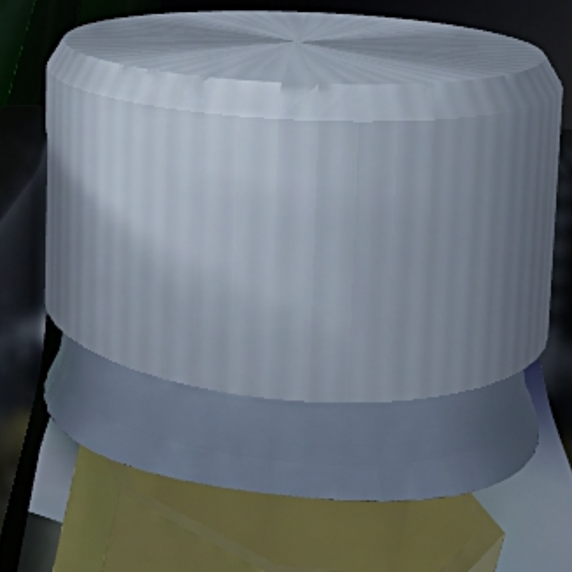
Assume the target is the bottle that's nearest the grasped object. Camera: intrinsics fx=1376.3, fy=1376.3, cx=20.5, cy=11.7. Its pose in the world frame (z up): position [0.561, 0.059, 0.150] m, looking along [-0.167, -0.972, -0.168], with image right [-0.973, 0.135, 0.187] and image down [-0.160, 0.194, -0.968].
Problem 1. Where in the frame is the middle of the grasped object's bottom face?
(284, 384)

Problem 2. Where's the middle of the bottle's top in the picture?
(288, 468)

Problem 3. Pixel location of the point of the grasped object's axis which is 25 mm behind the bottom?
(295, 59)

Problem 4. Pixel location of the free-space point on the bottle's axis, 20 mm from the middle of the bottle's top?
(349, 216)

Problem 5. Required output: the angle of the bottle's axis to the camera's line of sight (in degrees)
65°

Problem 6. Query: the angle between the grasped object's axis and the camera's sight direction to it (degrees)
68°

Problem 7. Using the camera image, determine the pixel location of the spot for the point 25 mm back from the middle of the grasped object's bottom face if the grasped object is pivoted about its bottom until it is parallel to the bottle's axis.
(359, 68)

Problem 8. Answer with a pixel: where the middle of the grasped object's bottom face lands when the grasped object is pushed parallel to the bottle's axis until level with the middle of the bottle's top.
(269, 449)

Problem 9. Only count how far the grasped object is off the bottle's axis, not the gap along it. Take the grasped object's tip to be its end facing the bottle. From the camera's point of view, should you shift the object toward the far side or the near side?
The near side

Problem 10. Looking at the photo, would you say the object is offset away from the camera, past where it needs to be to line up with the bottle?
Yes

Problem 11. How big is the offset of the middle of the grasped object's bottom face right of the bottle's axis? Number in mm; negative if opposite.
-1.7

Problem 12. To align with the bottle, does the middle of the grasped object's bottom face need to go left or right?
right

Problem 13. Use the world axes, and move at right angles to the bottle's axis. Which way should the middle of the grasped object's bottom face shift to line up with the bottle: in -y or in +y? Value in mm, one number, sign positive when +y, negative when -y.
2.8

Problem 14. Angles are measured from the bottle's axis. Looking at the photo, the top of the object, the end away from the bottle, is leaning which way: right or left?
left

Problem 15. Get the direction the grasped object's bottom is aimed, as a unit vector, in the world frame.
[-0.17, 0.06, -0.98]

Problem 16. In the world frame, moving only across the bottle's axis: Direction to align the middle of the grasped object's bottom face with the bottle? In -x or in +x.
-x

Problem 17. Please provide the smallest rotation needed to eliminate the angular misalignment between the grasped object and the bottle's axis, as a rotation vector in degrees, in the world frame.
[-4, -10, 0]

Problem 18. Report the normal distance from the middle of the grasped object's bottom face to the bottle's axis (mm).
2.9 mm
